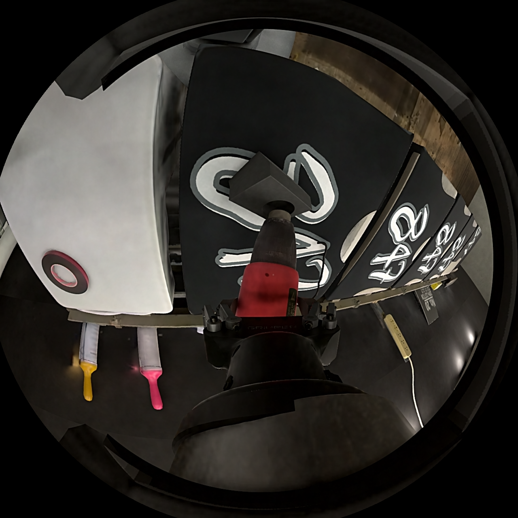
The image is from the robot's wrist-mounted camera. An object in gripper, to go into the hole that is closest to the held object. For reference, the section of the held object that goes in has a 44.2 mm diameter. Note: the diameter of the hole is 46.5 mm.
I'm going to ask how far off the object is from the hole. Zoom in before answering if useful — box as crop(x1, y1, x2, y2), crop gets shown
crop(200, 150, 380, 330)
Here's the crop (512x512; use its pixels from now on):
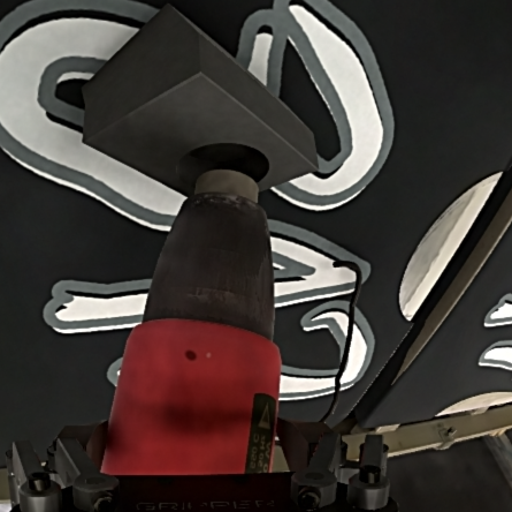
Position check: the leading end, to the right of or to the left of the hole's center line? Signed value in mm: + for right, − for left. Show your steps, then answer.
Leading end at [227, 185], hole at [222, 169]
Gap along the axis ≈ 3.7 mm
Pushed straight in, it lands at [227, 179]
Its miss has a component of 3.5 px right
Scale that way ≈ 1.98 px/mm
Offset = 3.5 / 1.98 = 1.8 mm
=> 1.8
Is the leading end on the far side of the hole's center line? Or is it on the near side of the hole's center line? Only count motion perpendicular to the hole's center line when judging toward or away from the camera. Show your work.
Leading end at [227, 185], hole at [222, 169]
Gap along the axis ≈ 3.7 mm
Pushed straight in, it lands at [227, 179]
Its miss has a component of 10.3 px to the far side
Scale that way ≈ 1.01 px/mm
Offset = 10.3 / 1.01 = 10.2 mm
=> far side
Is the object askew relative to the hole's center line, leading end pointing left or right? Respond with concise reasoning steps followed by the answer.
Leading end at [227, 185]
50 mm back along its center line: [215, 276]
If it were straight, that would be at [232, 277]
The difference has a component of 17.4 px left
At about 2.1 px/mm, that's 17.4 / 2.1 = 8.3 mm
Its rear end leans asin(8.3 / 50) = 10° that way, so its leading end points right
=> right
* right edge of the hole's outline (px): [269, 166]
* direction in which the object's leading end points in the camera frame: [0.16, -0.95, 0.27]
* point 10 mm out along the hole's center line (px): [224, 186]
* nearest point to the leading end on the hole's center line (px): [223, 175]
